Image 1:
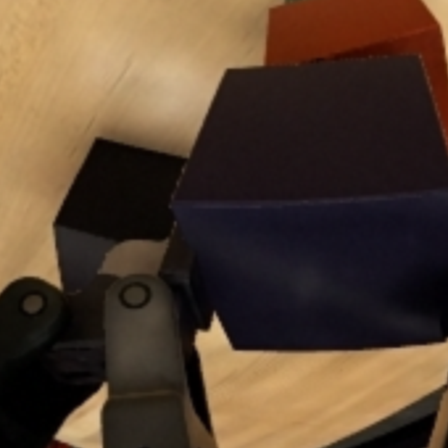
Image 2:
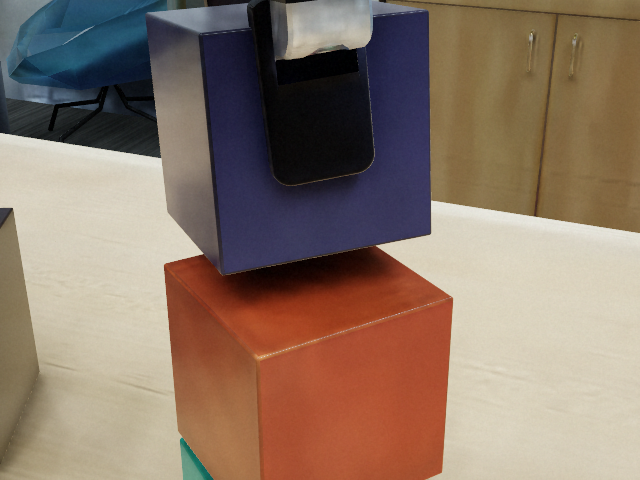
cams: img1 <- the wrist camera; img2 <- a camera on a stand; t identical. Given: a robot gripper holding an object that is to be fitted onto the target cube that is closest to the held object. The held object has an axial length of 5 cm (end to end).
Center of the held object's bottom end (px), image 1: (331, 141)
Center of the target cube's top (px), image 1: (372, 124)
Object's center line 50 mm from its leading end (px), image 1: (325, 291)
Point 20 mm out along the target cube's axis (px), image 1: (384, 166)
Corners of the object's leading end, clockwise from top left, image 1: (225, 67), (420, 52), (422, 200), (259, 210)
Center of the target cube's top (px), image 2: (303, 279)
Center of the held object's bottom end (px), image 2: (292, 224)
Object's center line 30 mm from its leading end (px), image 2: (283, 100)
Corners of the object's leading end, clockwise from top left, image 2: (167, 213), (346, 183), (432, 235), (221, 277)
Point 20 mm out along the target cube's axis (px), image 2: (302, 200)
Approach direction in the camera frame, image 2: [0.00, 0.90, 0.43]
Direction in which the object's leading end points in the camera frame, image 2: [0.05, 0.94, 0.34]
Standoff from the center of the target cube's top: 8.6 mm
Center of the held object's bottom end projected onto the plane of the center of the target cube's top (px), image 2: (292, 256)
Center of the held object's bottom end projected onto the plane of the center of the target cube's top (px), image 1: (328, 124)

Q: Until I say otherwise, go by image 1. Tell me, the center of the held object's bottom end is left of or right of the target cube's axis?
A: Left

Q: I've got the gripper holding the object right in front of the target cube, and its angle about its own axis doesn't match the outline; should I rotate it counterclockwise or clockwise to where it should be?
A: Rotate it 8° counterclockwise.

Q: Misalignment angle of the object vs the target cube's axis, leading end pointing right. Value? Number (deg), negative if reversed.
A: 6

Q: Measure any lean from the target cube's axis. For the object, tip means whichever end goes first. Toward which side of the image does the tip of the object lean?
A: Right

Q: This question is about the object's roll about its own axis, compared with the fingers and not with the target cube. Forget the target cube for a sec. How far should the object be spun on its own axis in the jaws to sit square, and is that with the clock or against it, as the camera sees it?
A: 6 degrees with the clock

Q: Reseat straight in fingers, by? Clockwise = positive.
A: +6°

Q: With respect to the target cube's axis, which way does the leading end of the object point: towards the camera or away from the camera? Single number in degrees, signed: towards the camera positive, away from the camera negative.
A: 0

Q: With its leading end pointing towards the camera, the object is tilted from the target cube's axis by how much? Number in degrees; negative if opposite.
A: 0

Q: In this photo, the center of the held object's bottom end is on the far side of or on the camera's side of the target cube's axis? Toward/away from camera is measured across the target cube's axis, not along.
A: Camera's side

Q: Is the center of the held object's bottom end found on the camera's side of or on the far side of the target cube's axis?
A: Camera's side

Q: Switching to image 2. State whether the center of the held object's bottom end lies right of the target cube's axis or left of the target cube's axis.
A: Left

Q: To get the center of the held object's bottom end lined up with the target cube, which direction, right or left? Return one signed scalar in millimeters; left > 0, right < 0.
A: -2.5
